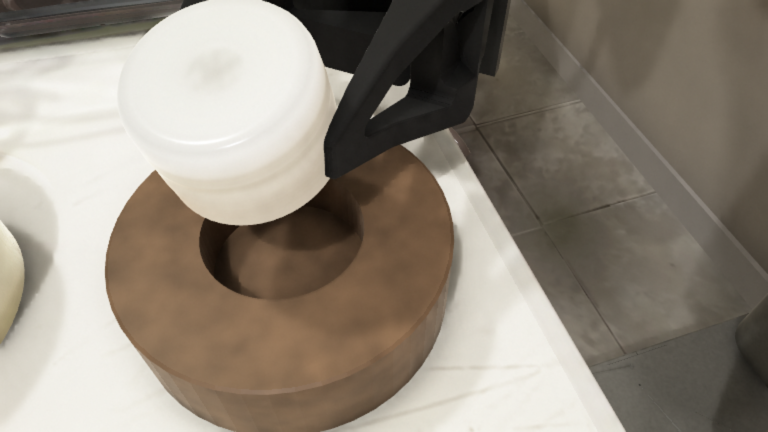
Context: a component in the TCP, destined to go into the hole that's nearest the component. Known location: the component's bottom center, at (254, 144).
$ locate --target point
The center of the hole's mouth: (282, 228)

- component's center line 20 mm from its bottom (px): (232, 104)
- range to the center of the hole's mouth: 20.2 cm
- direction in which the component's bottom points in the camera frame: [0.10, 0.44, 0.89]
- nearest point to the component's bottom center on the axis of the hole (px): (266, 158)
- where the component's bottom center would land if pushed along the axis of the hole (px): (272, 215)
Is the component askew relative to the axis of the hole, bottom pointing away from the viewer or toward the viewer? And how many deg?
11.3° away
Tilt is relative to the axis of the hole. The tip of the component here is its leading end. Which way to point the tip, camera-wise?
Toward the camera.
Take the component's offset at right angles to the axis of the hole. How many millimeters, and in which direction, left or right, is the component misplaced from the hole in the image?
2.3 mm, left
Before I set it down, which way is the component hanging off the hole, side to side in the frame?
Left
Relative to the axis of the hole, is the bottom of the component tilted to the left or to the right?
right
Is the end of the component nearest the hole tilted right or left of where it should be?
right
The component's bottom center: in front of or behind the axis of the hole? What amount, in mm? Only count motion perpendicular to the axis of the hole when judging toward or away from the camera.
7.0 mm behind
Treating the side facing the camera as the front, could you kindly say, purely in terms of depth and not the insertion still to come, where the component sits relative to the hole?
Behind it
